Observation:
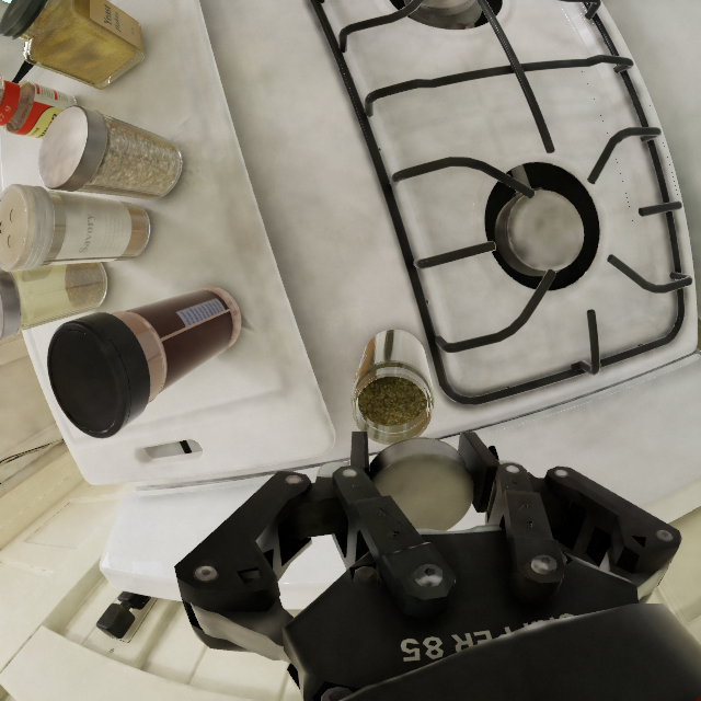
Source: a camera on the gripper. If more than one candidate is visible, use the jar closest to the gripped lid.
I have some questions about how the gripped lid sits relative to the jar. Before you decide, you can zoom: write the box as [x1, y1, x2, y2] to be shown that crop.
[320, 320, 530, 530]
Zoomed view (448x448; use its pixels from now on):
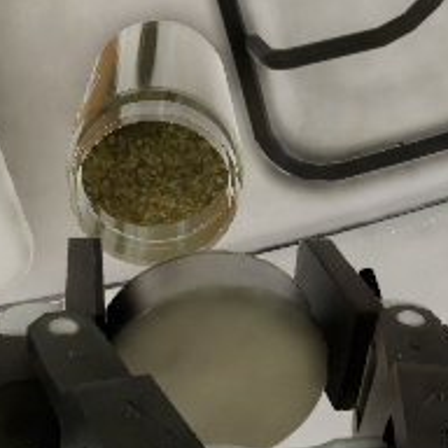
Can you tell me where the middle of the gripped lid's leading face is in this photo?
[205, 346]
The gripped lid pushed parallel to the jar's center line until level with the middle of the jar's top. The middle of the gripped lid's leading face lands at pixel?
[202, 261]
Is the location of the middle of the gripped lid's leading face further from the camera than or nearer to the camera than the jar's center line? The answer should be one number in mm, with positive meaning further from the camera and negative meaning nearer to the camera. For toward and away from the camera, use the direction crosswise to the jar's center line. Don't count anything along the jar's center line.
18
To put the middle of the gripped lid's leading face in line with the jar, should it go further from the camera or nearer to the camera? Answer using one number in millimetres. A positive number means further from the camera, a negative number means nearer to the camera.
-18
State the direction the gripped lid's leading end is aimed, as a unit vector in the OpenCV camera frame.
[0.03, -0.24, 0.97]
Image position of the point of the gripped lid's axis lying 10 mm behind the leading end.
[212, 374]
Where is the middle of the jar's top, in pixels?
[153, 194]
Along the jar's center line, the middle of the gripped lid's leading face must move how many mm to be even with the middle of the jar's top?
34 mm
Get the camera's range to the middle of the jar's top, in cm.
18.1 cm
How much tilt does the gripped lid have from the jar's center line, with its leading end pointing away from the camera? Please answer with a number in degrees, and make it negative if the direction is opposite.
2
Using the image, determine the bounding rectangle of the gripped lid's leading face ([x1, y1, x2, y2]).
[93, 248, 313, 429]
